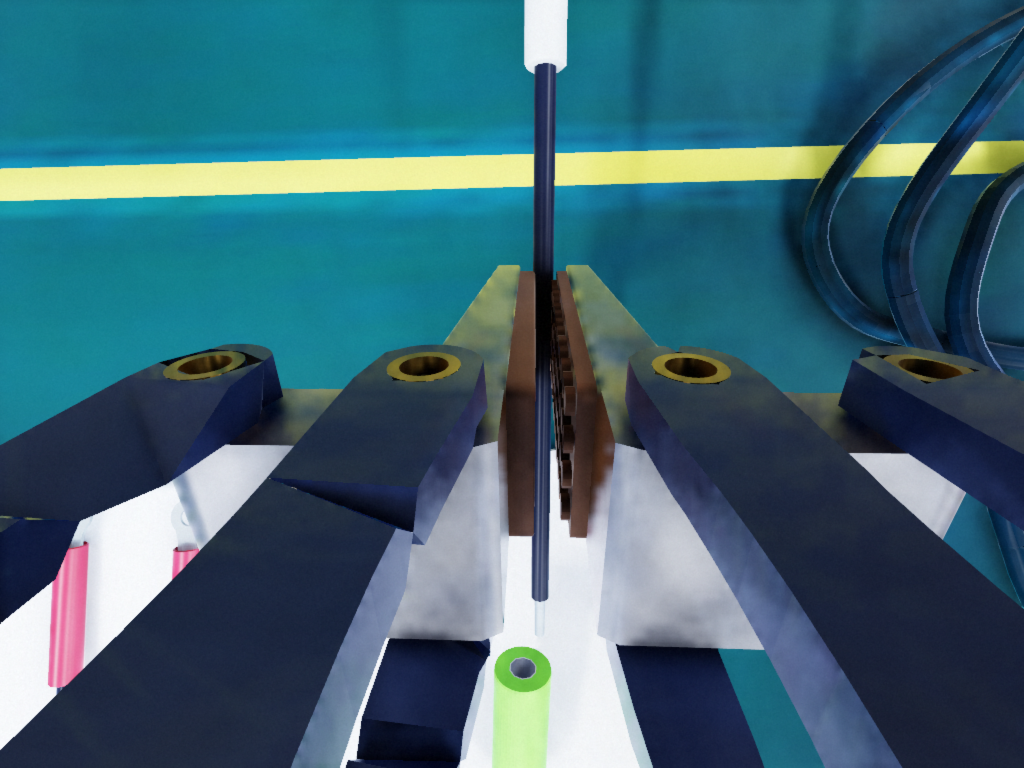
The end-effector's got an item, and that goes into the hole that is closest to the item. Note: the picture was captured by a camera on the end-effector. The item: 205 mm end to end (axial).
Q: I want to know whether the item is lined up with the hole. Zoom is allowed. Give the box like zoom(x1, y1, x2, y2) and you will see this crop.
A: zoom(450, 560, 630, 740)
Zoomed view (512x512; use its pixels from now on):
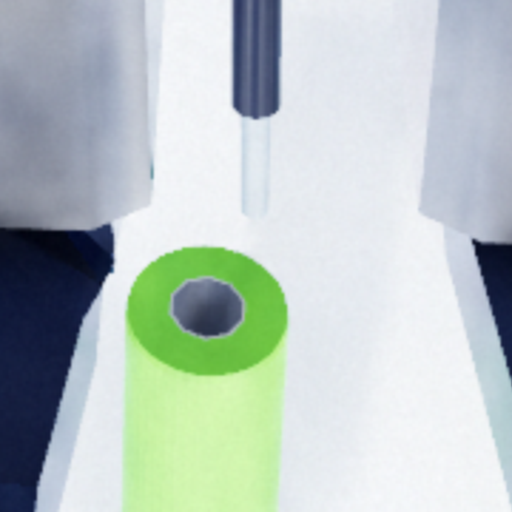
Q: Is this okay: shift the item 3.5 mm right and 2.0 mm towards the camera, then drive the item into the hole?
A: No. That move goes the wrong way. Move the item 3.5 mm left and 2.0 mm towards the camera. Then guide it straight in.
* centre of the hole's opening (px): (207, 307)
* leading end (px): (254, 209)
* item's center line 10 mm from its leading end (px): (255, 102)
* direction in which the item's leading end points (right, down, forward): [0.00, 0.98, 0.22]
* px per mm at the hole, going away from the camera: 9.8
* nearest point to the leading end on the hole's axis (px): (210, 223)
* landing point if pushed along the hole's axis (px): (250, 291)
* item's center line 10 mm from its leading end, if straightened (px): (259, 104)
